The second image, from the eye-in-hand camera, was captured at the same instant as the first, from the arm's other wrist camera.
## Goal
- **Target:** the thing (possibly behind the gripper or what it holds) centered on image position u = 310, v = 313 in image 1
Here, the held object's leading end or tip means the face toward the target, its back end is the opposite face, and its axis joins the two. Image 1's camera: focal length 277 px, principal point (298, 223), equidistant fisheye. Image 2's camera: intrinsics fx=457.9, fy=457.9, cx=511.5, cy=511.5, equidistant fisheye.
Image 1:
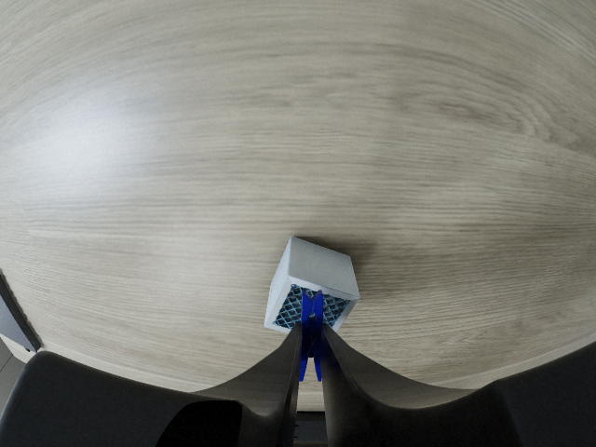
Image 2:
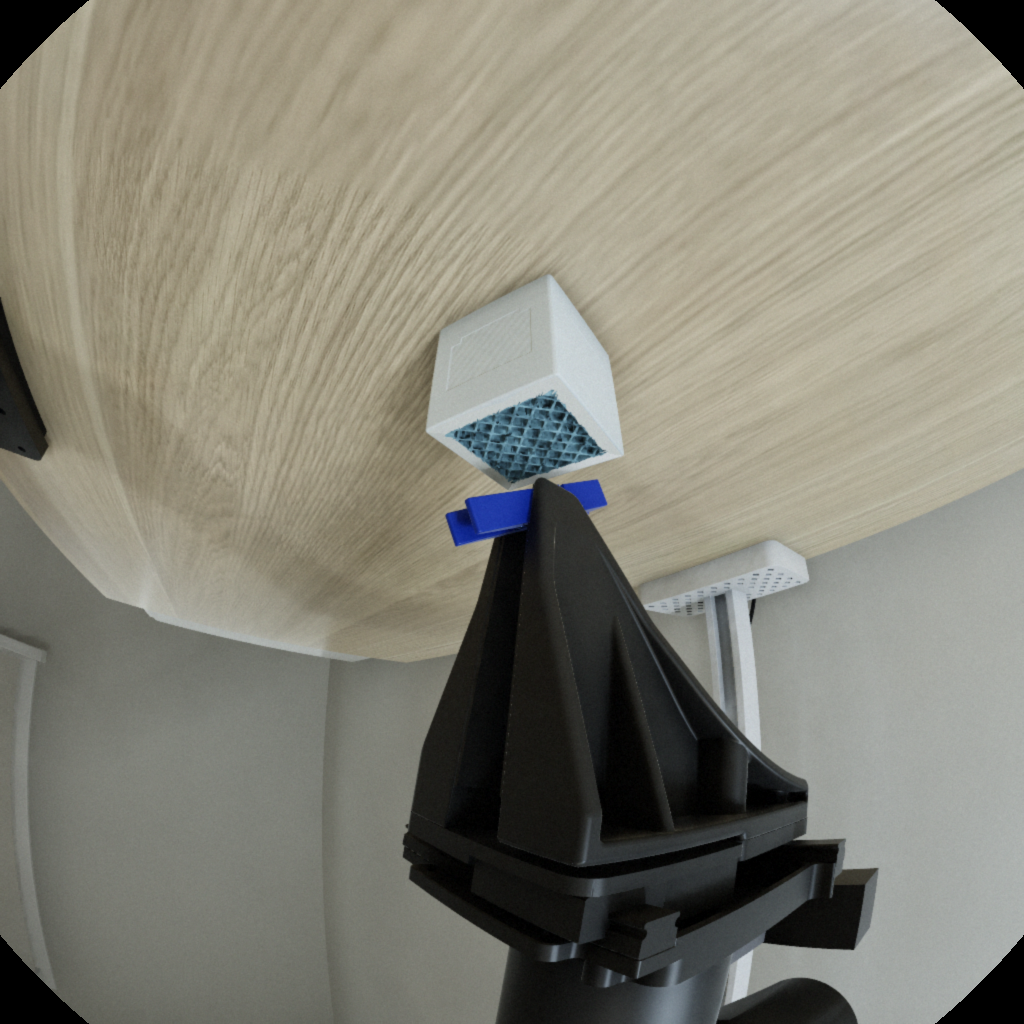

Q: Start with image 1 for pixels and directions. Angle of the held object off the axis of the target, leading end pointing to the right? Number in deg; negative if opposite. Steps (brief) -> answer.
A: Leading end at (310, 334)
10 mm back along its center line: (311, 343)
If it were straight, that would be at (310, 350)
The difference has a component of 0.5 px to the right
At about 2.25 px/mm, that's 0.5 / 2.25 = 0.2 mm
Its back end leans asin(0.2 / 10) = 1° that way, so its leading end points to the left
Answer: -1

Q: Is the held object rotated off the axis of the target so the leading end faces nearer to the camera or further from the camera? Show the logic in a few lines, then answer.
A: Leading end at (310, 334)
10 mm back along its center line: (311, 343)
If it were straight, that would be at (310, 350)
The difference has a component of 5.7 px nearer to the camera
At about 1.36 px/mm, that's 5.7 / 1.36 = 4.2 mm
Its back end leans asin(4.2 / 10) = 25° that way, so its leading end points further from the camera
Answer: further

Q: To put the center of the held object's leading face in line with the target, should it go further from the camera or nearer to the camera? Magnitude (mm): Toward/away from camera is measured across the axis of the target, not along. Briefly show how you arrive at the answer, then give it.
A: Image 1: leading end at (310, 334), target at (310, 313)
Image 2: leading end at (530, 492), target at (528, 442)
Let g be the gap along the axis, d the offset away from image 1's camera, and s the offset to the right in image 1
s ≈ 0.0 mm
In image 1 it looks 10.1 mm out along the axis: 0.7 g + 0.71 d = 10.1
In image 2 it looks 12.2 mm out along the axis: 0.82 g - 0.33 d + 0.46 s = 12.2
Solving: g = 14.8 mm, d = -0.3 mm
Answer: further, 0.3 mm
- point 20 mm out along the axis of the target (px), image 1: (310, 343)
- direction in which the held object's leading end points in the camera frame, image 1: [0.02, -0.02, 1.00]
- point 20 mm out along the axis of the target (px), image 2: (529, 511)
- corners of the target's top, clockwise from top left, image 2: (421, 430), (558, 371), (626, 456), (508, 492)
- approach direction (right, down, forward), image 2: [0.01, -0.90, 0.44]
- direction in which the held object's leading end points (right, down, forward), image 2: [-0.33, -0.93, 0.17]
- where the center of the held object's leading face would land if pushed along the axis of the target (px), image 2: (529, 443)
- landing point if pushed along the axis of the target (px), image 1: (310, 313)
